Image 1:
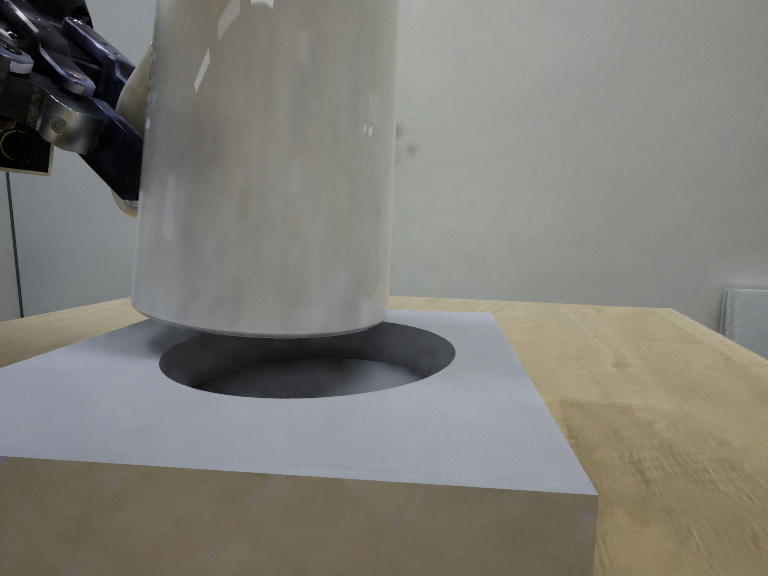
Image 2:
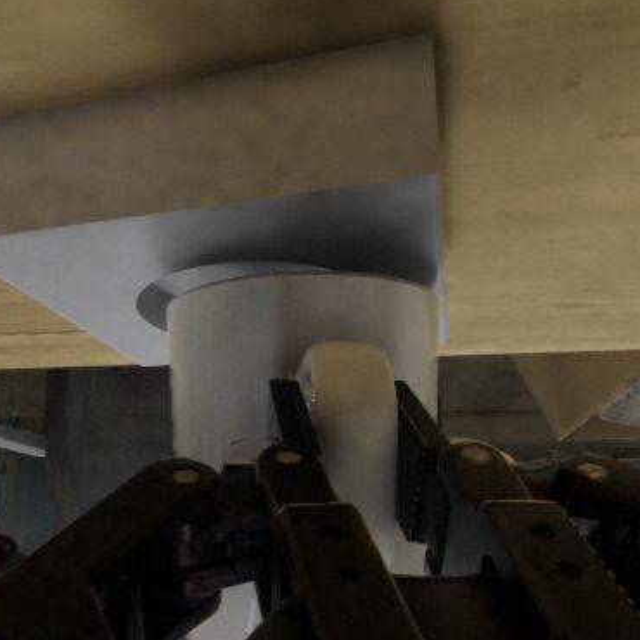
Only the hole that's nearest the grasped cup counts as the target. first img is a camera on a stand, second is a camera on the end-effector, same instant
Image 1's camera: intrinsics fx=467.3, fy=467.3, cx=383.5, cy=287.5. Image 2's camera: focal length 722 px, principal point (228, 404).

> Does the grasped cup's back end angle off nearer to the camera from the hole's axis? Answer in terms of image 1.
yes
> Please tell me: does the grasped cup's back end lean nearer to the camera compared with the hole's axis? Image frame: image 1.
yes
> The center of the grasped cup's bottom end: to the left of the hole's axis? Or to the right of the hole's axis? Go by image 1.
left
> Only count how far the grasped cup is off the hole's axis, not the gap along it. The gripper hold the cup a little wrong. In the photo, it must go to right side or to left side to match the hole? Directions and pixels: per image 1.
Right side
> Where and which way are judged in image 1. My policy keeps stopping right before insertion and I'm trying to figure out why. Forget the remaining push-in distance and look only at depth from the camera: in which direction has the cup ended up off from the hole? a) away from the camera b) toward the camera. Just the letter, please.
a
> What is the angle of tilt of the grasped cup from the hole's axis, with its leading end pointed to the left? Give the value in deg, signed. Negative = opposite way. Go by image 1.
5.2
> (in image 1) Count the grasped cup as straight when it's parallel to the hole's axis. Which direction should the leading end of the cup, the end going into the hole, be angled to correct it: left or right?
right
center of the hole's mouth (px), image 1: (313, 346)
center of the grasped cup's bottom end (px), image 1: (267, 305)
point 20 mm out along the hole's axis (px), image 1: (312, 281)
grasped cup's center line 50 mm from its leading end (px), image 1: (276, 158)
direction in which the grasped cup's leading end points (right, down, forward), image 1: [-0.10, 0.98, 0.16]
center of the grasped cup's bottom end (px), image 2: (300, 308)
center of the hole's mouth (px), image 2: (256, 310)
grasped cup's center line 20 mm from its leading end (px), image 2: (301, 371)
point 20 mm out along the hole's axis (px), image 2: (256, 365)
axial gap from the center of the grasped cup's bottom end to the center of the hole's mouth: 8.8 mm
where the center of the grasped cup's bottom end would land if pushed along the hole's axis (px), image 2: (300, 282)
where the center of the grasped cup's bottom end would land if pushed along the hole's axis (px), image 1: (268, 329)
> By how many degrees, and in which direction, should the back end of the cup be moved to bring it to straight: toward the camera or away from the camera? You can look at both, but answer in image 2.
5.8°, toward the camera
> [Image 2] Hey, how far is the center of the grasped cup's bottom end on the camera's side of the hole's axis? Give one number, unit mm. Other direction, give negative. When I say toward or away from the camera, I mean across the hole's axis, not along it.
26.0
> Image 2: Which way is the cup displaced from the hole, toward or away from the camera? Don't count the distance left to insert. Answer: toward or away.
toward
